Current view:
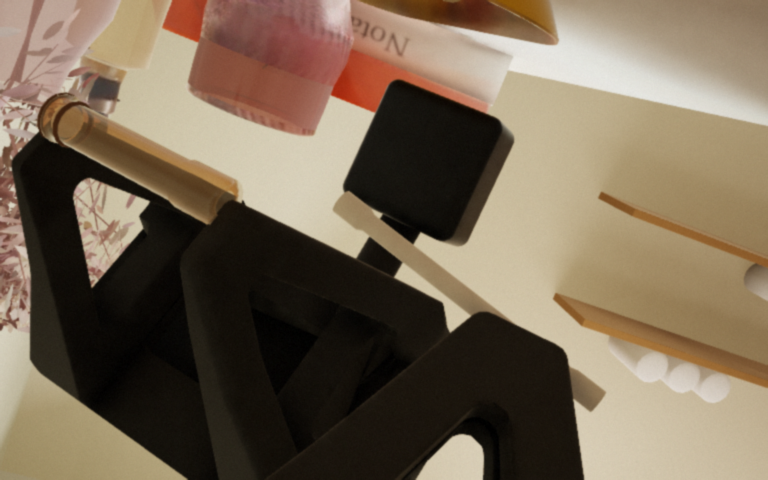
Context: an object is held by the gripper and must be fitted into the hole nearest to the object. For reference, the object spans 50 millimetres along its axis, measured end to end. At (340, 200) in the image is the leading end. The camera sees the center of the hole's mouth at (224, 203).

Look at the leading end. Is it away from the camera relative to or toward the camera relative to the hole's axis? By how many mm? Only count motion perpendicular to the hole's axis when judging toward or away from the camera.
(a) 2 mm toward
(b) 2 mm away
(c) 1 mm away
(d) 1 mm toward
a
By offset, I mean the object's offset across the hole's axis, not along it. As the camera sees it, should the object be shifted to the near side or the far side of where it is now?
the far side
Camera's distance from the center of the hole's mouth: 14.3 cm
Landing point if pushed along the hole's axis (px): (238, 158)
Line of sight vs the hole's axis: 55°
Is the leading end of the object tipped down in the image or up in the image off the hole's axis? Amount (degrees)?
Up, 14°
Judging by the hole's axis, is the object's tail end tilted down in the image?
Yes
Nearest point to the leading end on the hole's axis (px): (324, 248)
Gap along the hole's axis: 21 mm
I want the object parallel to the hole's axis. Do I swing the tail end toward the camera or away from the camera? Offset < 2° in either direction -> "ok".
Toward
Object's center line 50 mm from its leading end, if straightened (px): (643, 326)
